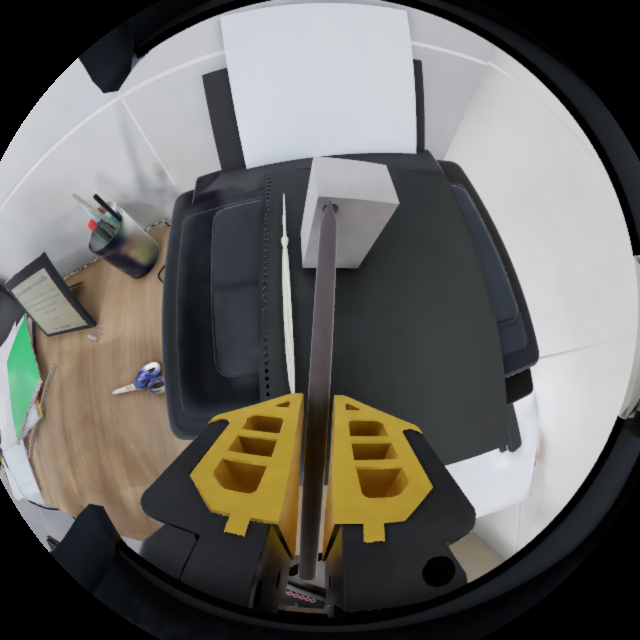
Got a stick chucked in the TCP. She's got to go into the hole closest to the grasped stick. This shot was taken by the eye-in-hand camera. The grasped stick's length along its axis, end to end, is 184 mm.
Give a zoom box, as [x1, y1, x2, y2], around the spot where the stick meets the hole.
[280, 160, 380, 260]
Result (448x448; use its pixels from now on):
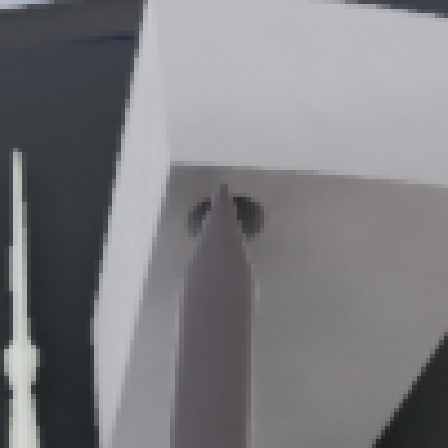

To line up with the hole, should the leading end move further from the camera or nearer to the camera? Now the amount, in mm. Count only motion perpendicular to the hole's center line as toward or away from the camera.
further, 8.7 mm

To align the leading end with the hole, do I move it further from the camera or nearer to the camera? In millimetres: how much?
further, 8.7 mm

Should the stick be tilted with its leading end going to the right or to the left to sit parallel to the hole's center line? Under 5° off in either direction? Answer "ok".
left

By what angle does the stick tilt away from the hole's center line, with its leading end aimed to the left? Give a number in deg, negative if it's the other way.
-8
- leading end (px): (223, 184)
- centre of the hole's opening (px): (226, 221)
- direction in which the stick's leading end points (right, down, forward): [0.06, -0.97, 0.25]
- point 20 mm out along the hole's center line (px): (243, 354)
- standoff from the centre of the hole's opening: 1.6 mm
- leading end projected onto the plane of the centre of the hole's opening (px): (222, 174)
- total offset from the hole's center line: 8.7 mm
